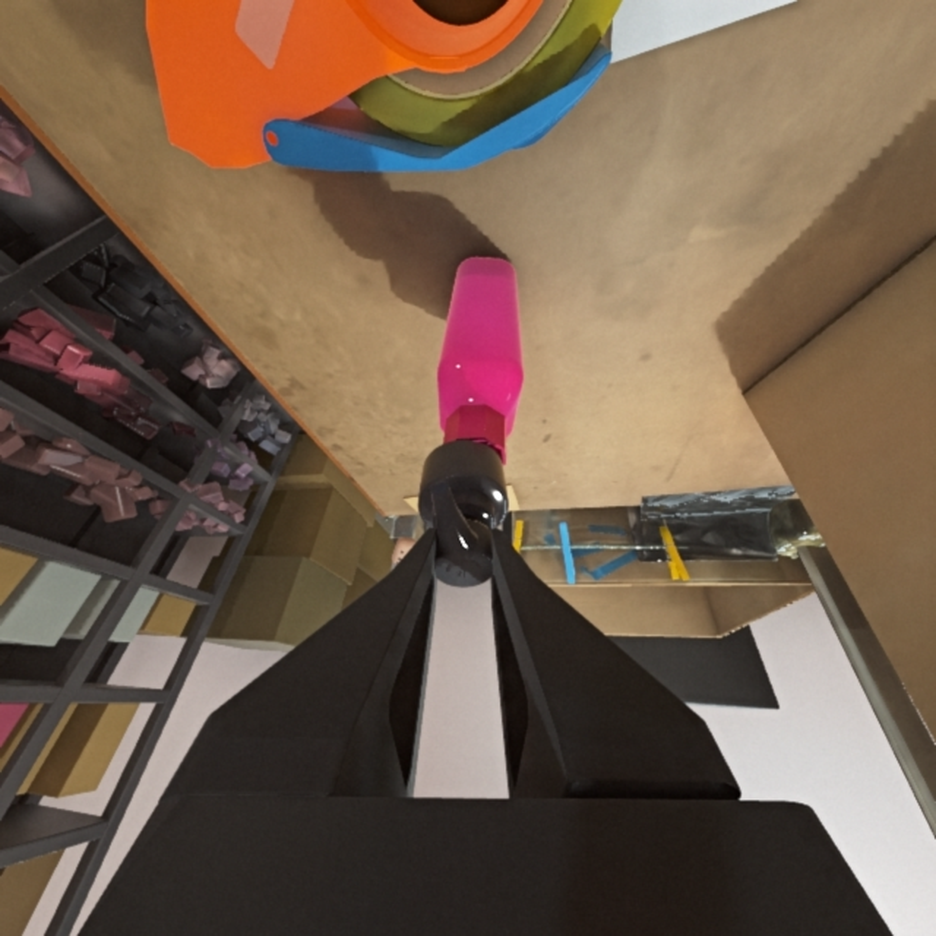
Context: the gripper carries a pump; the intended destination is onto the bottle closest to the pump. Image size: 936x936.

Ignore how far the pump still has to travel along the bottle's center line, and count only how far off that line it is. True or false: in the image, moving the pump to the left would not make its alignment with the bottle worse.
False

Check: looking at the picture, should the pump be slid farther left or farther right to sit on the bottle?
Farther right

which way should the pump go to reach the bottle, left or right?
right

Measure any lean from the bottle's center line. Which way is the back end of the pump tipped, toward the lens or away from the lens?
Toward the lens

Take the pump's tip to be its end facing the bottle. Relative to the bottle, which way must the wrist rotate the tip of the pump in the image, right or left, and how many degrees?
Right, 4 degrees

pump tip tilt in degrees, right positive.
-4
